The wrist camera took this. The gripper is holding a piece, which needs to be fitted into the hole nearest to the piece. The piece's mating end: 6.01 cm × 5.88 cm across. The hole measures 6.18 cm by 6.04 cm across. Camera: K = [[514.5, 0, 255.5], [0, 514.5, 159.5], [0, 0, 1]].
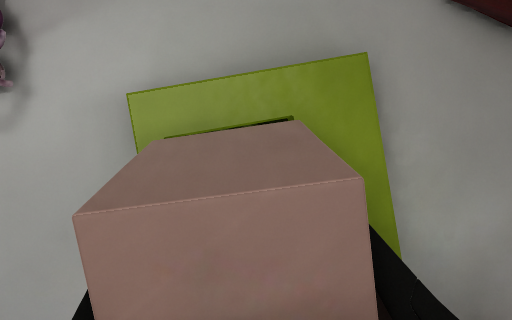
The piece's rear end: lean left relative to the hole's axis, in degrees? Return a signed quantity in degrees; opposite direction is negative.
-1
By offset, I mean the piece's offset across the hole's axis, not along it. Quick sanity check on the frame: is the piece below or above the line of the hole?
Below
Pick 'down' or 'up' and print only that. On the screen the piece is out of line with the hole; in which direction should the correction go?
up
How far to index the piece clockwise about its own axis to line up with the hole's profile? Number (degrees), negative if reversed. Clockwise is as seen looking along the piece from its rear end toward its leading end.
-2
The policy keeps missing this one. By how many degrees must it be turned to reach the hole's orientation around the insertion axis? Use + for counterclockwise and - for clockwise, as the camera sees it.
2°
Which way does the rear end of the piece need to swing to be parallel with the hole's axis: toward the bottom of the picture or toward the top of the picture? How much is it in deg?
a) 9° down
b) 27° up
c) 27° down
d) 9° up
d
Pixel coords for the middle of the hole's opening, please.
[240, 189]
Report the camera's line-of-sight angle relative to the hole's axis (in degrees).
5
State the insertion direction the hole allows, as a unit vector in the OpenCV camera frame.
[-0.03, -0.03, 1.00]
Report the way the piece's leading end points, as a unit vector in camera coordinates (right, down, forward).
[-0.04, -0.18, 0.98]
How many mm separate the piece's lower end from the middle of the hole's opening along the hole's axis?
Unclear when looking along the axis: about 18 to 43 mm. A look from the side would help.
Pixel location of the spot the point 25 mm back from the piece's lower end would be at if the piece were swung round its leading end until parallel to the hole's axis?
[236, 207]
